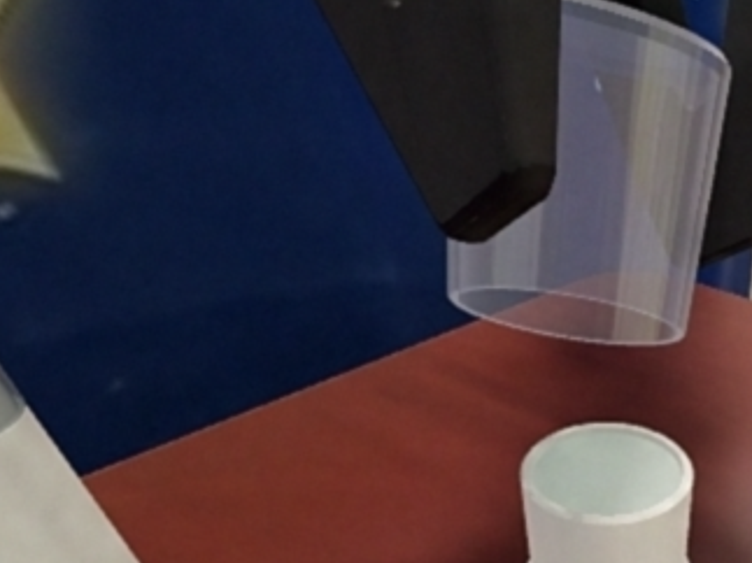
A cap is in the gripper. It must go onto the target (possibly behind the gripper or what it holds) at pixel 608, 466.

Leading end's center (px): (572, 313)
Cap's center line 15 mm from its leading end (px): (586, 155)
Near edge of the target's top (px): (611, 522)
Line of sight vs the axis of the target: 54 degrees
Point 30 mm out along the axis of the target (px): (604, 221)
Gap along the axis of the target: 20.5 mm
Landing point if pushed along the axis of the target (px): (579, 466)
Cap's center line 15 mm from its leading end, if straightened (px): (564, 155)
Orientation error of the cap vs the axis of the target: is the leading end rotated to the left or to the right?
Left
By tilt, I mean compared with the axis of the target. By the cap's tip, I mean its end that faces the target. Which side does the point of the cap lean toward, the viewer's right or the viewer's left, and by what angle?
The viewer's left, 8°
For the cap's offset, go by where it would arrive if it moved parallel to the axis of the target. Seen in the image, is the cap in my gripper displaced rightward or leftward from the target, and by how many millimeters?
Leftward, 3.7 mm
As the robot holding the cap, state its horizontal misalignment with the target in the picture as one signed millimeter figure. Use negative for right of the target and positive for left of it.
+3.7 mm
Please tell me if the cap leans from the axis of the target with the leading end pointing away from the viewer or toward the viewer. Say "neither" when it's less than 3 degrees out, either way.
Toward
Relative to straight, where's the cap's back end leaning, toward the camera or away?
It's leaning away from the camera.
